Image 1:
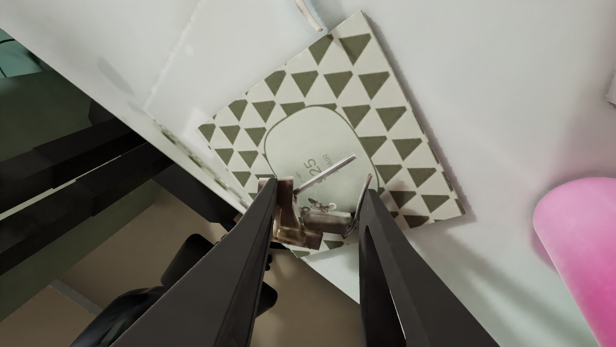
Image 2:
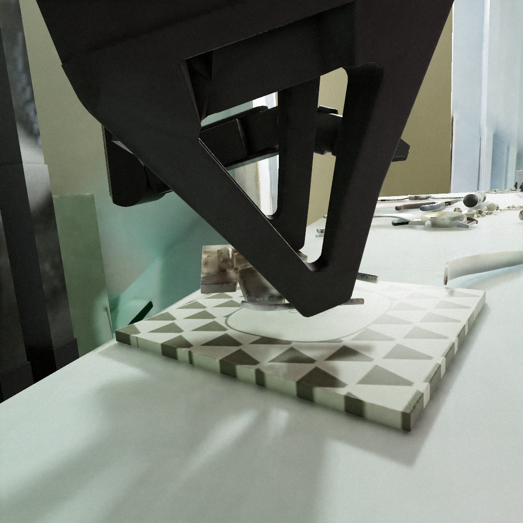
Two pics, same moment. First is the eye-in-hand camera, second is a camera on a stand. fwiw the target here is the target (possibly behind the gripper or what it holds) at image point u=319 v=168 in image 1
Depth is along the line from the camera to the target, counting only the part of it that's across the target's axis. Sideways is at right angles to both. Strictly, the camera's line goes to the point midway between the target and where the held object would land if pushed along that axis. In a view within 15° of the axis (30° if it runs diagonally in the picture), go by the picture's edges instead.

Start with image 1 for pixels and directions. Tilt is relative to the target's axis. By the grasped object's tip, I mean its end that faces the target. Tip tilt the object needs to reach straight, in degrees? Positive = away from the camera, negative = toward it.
-5°
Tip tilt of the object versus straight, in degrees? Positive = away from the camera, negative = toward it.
+5°
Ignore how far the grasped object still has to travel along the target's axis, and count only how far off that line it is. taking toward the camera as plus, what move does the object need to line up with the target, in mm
+12.8 mm
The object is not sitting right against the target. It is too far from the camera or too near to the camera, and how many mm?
Too far from the camera, by 12.8 mm.
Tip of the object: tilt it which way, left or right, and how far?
13° to the right
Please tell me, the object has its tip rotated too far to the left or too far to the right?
Too far to the left.
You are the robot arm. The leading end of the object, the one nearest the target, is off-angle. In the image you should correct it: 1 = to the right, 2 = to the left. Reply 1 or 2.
1
